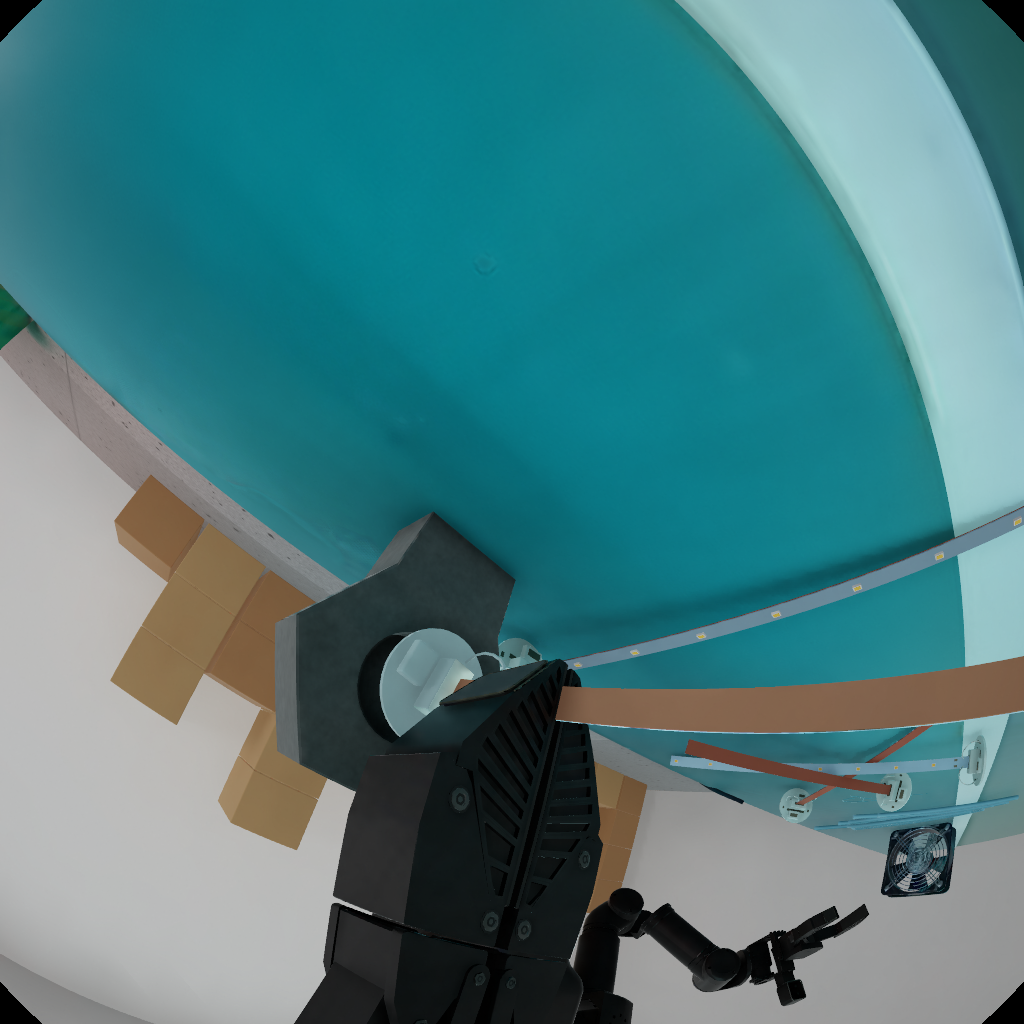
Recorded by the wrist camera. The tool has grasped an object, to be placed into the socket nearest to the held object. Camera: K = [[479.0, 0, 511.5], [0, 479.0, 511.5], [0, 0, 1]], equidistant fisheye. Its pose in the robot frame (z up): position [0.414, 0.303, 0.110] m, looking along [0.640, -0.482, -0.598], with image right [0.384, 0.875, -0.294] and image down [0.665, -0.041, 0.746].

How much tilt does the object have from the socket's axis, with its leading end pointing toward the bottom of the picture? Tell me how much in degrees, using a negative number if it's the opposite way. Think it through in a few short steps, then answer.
Leading end at [432, 688]
50 mm back along its center line: [540, 700]
If it were straight, that would be at [534, 685]
The difference has a component of 14.8 px toward the bottom of the picture
At about 3.71 px/mm, that's 14.8 / 3.71 = 4.0 mm
Its rear end leans asin(4.0 / 50) = 5° that way, so its leading end points toward the top of the picture
Final answer: -5
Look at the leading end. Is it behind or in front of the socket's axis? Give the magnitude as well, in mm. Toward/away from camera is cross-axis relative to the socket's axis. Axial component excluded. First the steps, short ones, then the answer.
Leading end at [432, 688], socket at [411, 689]
Gap along the axis ≈ 16.6 mm
Pushed straight in, it lands at [409, 688]
Its miss has a component of 1.9 px toward the viewer
Scale that way ≈ 2.34 px/mm
Offset = 1.9 / 2.34 = 0.8 mm
Final answer: 0.8 mm in front
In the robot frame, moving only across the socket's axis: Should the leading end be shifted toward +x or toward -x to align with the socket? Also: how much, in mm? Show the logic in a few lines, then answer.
Move toward the bottom of the picture ≈ 0.2 mm, along [0.41, 0.17, 0.90]
Move away from the viewer ≈ 0.8 mm, along [0.83, 0.35, -0.44]
x: 0.2 × 0.41 + 0.8 × 0.83 = 0.7 mm
Final answer: 0.7 mm +x
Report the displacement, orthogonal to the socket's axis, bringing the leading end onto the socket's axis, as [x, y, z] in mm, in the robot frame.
[0.8, 0.3, -0.1]
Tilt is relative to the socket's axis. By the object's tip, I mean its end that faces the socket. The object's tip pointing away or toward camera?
toward
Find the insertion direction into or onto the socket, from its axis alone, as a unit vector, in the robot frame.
[0.39, -0.92, 0.00]
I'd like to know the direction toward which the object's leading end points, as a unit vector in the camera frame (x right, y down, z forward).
[-0.69, 0.21, 0.69]
